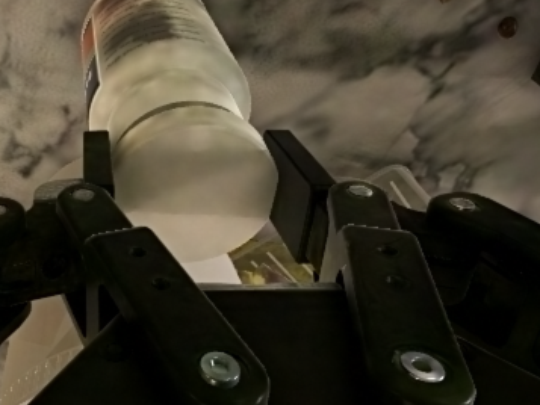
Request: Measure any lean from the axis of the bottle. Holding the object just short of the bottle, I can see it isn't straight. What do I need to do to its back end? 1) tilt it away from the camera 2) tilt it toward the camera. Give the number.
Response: 1
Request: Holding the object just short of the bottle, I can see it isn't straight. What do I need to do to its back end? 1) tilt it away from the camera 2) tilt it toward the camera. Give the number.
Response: 1
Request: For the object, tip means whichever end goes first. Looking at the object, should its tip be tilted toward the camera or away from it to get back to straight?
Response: toward
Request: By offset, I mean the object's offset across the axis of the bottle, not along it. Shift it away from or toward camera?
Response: Toward
